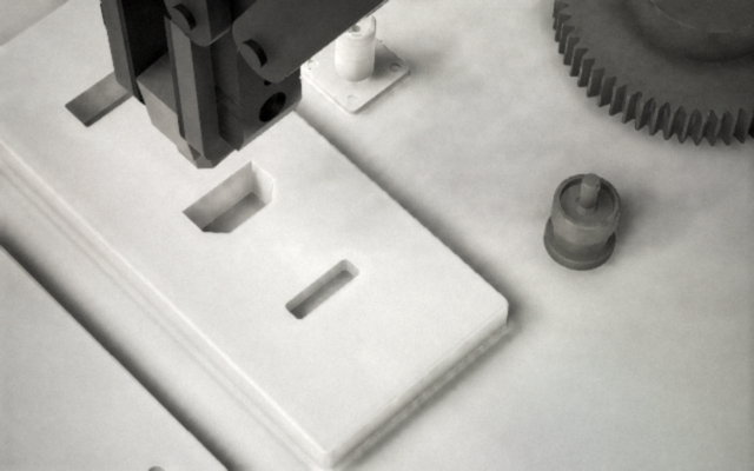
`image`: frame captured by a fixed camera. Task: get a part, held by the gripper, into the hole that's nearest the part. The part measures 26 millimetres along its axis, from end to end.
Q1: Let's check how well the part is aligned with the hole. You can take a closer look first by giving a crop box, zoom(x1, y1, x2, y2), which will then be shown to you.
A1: zoom(100, 40, 370, 310)
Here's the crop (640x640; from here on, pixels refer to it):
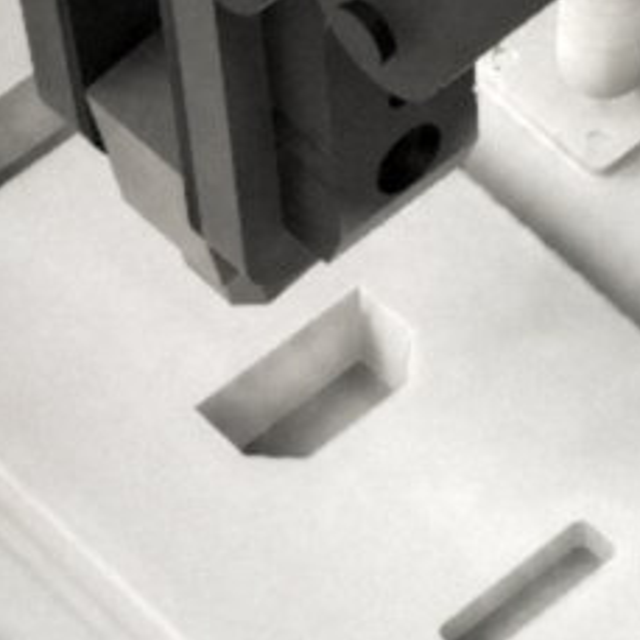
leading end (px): (292, 227)
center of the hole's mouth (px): (316, 381)
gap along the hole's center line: 23.5 mm
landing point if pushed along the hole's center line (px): (298, 389)
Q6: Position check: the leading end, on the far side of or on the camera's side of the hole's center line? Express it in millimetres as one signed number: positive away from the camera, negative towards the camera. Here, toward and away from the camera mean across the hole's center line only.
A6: -0.8
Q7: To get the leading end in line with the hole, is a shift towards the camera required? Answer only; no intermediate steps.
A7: no
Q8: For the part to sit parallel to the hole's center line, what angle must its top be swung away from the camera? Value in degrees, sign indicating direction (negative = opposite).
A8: 3
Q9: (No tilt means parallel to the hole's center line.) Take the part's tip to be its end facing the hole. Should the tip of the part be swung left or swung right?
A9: It should be swung left.
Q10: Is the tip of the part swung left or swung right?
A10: It's swung right.
